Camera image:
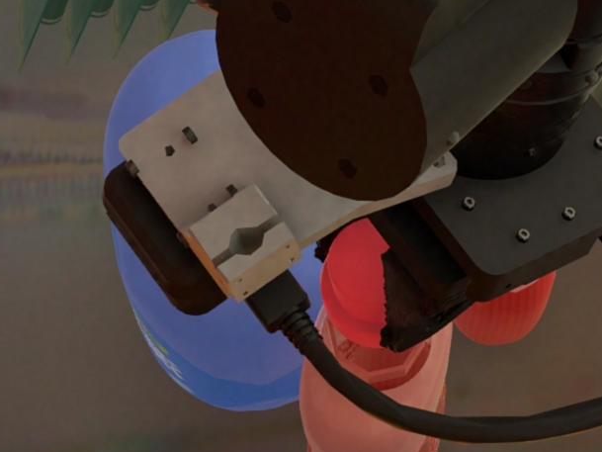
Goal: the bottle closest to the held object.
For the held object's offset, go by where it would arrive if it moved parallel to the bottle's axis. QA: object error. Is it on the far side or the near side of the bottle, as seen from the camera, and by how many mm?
Far side, 8 mm
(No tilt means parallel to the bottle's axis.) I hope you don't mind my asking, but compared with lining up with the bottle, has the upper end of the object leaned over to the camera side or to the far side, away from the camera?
Far side
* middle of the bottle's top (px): (376, 329)
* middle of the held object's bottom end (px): (382, 291)
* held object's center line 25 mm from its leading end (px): (374, 262)
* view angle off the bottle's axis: 17°
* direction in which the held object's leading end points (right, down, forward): [0.09, 0.38, 0.92]
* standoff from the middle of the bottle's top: 12 mm
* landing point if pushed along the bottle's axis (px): (381, 304)
